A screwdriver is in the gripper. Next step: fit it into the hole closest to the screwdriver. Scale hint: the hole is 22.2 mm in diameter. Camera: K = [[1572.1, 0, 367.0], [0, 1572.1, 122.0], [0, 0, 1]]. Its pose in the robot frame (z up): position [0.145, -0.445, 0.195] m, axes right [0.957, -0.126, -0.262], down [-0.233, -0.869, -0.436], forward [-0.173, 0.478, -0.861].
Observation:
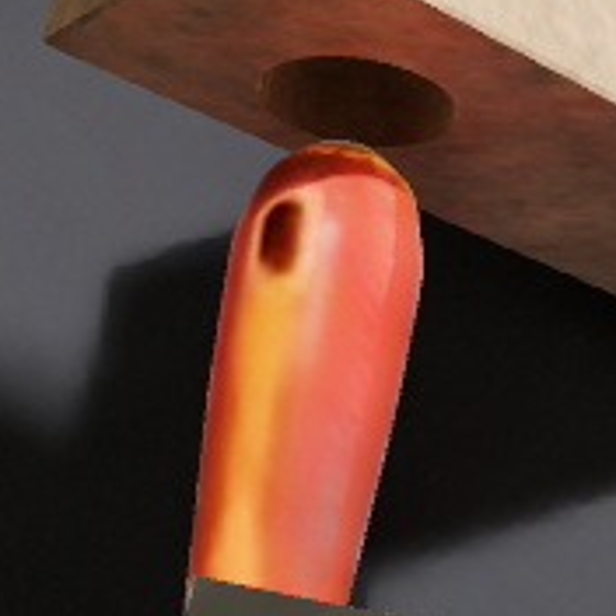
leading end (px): (345, 154)
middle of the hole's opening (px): (356, 103)
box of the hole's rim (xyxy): [256, 56, 458, 146]
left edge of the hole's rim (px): (255, 88)
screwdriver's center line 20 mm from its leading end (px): (315, 326)
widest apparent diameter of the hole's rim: 203 px
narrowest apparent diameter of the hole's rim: 87 px
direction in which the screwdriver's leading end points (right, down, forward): [0.16, -0.90, 0.41]
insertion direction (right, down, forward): [0.13, -0.90, 0.42]
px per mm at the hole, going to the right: 9.1
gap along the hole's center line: 4.4 mm
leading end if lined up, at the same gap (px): (351, 139)
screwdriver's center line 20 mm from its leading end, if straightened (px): (320, 326)
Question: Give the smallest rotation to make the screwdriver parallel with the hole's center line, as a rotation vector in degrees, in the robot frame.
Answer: [0, 0, 2]
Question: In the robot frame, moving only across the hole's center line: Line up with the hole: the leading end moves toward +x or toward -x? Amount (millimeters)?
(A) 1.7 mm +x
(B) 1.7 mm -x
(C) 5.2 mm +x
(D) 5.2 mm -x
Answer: A
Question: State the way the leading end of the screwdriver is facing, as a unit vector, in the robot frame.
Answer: [0.29, 0.96, 0.00]
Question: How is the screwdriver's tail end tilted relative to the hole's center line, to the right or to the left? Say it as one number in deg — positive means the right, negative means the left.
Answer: -1
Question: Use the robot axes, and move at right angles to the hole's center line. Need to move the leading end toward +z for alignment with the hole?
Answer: yes
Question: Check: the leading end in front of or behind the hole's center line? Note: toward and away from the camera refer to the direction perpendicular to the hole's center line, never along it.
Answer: behind
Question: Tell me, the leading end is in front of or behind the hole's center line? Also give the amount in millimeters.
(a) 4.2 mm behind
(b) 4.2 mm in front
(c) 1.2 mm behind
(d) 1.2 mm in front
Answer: a
